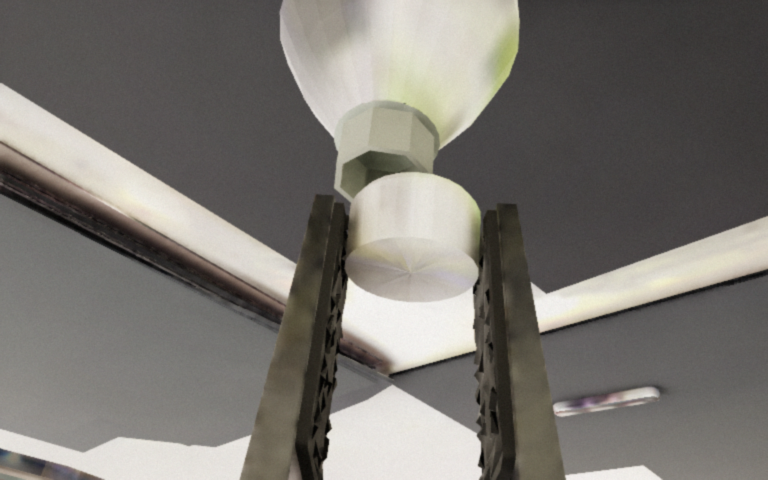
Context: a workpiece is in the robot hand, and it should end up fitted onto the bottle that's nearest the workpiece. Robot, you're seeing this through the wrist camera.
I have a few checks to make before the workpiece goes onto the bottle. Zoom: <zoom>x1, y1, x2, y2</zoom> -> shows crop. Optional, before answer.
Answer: <zoom>280, 100, 550, 370</zoom>
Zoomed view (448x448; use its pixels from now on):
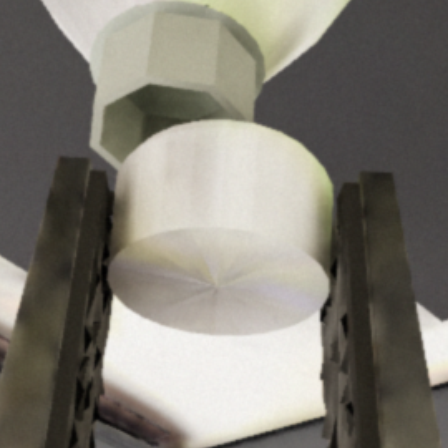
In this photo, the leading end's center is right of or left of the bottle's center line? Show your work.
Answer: Leading end at x=224, y=180, bottle at x=170, y=135
Gap along the axis ≈ 7.4 mm
Pushed straight on, it lands at x=227, y=139
Its miss has a component of 56.7 px right
Scale that way ≈ 7.19 px/mm
Offset = 56.7 / 7.19 = 7.9 mm
So: Right
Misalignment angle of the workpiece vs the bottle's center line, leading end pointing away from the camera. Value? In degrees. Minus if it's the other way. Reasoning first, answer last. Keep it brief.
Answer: If it were straight, the workpiece would be seen about 50° from end-on
It's seen about 55° from end-on
Its rear end leans 55 - 50 = 5° away from the camera, so its leading end points toward the camera
So: -5
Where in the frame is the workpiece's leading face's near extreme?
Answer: x=233, y=115
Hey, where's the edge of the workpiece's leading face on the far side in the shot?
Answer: x=217, y=234
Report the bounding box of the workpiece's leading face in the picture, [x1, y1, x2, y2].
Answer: [121, 114, 328, 234]
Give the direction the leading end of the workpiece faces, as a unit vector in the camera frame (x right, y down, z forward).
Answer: [0.08, -0.85, 0.53]
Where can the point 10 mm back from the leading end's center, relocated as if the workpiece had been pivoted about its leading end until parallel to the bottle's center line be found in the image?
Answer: x=220, y=239
